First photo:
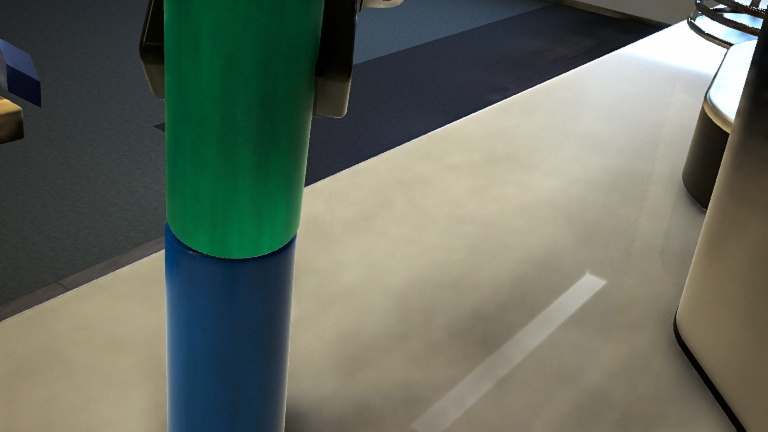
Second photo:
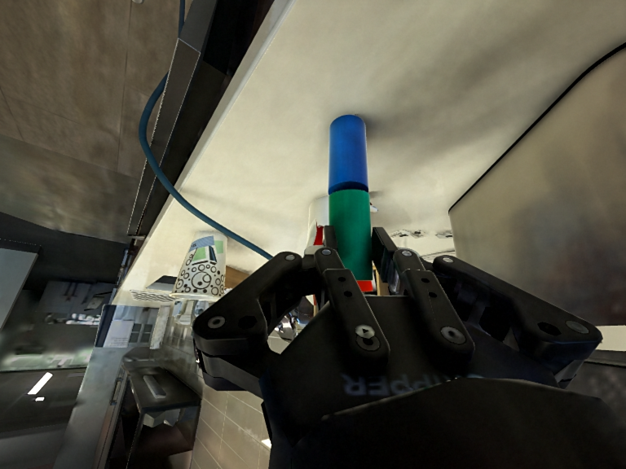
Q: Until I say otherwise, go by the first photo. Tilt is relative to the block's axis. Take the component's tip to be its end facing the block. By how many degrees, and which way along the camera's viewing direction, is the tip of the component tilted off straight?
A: 11° away from the camera
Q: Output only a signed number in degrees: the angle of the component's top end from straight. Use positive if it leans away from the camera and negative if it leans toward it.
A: -11
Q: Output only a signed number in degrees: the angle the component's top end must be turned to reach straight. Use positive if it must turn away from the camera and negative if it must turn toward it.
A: 11
